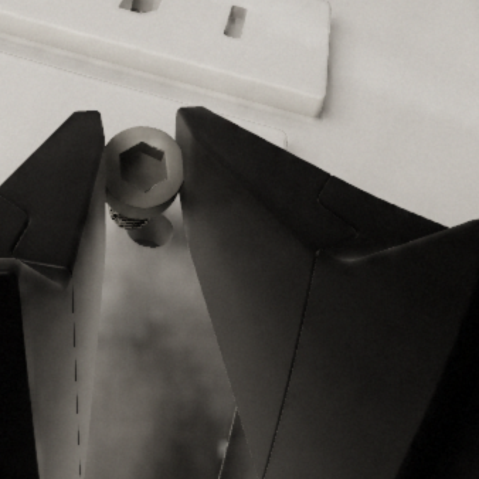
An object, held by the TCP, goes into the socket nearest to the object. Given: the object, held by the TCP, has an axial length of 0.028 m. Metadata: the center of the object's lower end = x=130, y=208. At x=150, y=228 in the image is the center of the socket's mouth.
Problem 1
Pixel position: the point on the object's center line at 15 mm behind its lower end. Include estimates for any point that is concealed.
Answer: x=136, y=188
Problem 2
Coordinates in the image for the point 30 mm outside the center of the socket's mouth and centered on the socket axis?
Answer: x=178, y=110
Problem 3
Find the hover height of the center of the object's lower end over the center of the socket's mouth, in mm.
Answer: 4.9
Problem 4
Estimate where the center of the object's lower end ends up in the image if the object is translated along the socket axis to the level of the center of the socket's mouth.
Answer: x=126, y=224
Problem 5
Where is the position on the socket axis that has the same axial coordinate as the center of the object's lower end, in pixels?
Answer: x=154, y=211
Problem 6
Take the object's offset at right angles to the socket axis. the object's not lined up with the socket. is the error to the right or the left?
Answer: to the left
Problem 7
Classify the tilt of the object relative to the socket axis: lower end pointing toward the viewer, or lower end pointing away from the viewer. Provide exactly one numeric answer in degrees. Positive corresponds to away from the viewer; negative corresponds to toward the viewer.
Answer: 28.3
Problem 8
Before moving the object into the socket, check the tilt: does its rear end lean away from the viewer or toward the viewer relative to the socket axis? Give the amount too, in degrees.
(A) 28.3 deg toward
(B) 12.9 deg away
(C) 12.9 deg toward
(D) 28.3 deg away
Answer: A
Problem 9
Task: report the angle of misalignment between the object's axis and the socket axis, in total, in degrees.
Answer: 28.3
